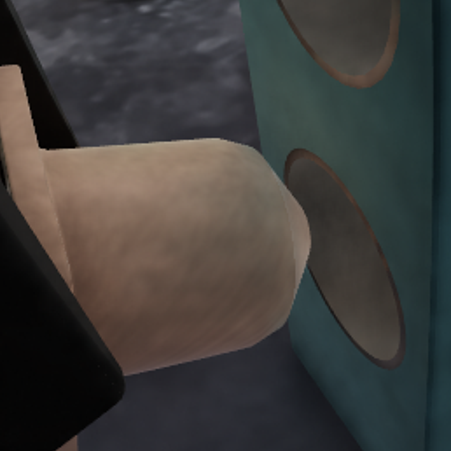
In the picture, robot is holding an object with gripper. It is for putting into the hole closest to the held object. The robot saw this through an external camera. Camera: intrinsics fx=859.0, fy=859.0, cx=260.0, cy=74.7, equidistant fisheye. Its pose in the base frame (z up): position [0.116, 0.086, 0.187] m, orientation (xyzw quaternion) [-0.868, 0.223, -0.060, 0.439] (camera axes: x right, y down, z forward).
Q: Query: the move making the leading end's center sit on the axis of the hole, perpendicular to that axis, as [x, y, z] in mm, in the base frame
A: [0.0, -5.2, -4.1]
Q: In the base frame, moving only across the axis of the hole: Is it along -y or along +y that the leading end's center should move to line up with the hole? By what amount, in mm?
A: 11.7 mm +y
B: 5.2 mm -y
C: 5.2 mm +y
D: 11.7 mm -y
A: B
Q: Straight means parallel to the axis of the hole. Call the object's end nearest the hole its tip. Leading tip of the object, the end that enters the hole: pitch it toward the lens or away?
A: Toward the lens
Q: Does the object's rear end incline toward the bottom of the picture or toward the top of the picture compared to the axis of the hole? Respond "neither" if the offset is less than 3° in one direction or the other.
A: Up
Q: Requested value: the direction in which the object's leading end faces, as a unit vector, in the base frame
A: [0.97, -0.09, -0.24]
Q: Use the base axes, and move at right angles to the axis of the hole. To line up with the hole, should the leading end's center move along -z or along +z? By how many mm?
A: -z, 4.1 mm
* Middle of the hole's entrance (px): (340, 261)
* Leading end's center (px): (297, 231)
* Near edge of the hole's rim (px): (376, 247)
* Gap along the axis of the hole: 4.2 mm
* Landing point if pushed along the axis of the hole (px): (322, 220)
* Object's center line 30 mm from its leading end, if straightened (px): (108, 310)
